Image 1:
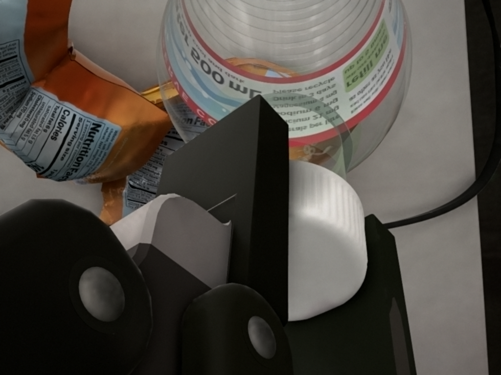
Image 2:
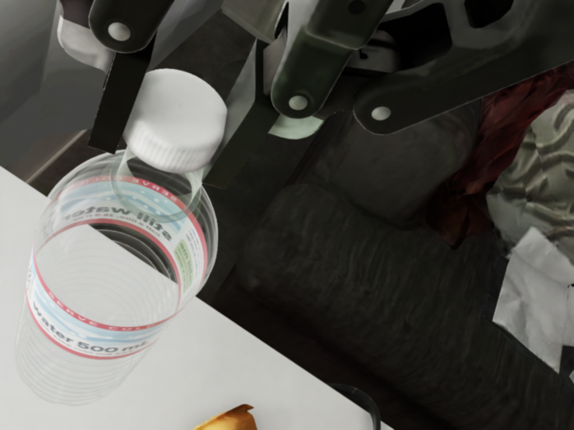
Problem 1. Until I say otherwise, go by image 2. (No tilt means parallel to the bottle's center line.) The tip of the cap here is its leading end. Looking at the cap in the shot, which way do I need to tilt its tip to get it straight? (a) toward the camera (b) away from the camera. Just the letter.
a
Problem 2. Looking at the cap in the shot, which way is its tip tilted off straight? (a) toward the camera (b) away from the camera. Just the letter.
b
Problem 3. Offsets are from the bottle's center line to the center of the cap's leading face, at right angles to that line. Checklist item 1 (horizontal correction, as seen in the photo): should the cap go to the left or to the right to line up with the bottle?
Right
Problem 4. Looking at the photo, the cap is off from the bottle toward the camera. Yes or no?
No
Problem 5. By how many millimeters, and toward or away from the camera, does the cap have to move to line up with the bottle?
1 mm toward the camera.
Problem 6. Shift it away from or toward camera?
Toward
